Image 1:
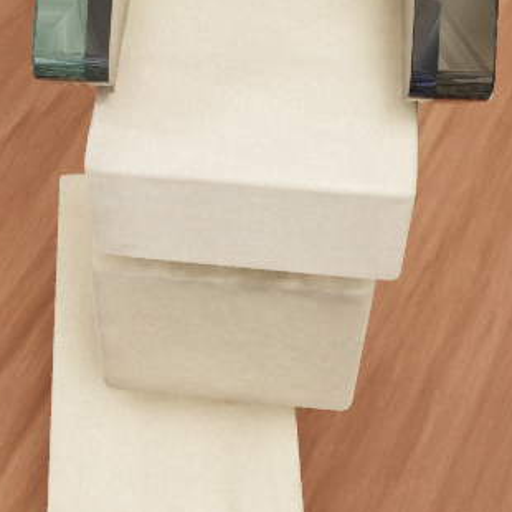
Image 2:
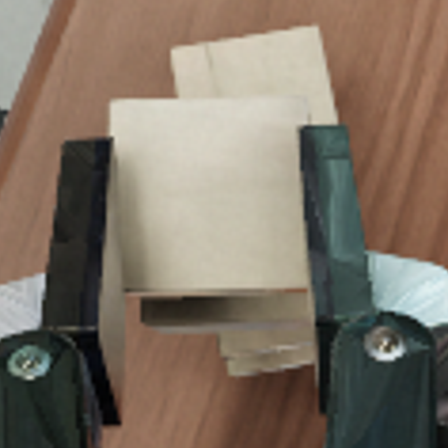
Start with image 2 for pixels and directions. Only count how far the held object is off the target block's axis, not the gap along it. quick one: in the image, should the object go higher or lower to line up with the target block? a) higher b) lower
b

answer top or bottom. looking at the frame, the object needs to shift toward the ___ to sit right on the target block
bottom

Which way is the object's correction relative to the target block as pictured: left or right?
Right

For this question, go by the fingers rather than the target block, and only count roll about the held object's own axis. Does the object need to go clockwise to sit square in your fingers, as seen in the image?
No
